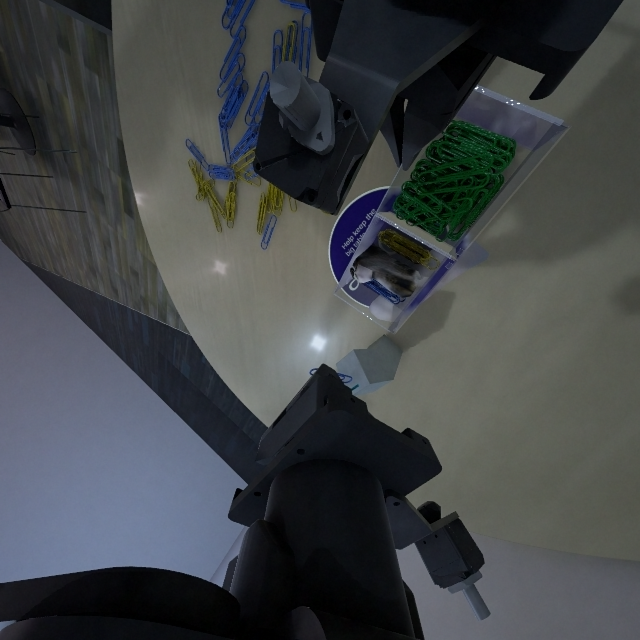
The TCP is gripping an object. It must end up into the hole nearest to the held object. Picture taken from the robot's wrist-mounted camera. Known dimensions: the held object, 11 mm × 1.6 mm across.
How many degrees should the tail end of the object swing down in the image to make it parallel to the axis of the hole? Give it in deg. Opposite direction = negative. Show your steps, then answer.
Leading end at [351, 380]
50 mm back along its center line: [311, 370]
If it were straight, that would be at [310, 386]
The difference has a component of 16.0 px up in the image
At about 1.19 px/mm, that's 16.0 / 1.19 = 13.4 mm
Its tail end leans asin(13.4 / 50) = 16° that way, so its leading end points down in the image
=> 16

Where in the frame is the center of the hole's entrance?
[354, 387]

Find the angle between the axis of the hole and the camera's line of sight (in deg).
43°

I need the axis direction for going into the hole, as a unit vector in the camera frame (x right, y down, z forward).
[0.77, 0.07, 0.63]

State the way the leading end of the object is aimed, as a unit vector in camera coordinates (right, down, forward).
[0.77, 0.33, 0.55]

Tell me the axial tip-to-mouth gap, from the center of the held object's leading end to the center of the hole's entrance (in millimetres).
3.1 mm

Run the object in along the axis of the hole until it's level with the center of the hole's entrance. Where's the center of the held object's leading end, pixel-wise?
[353, 380]
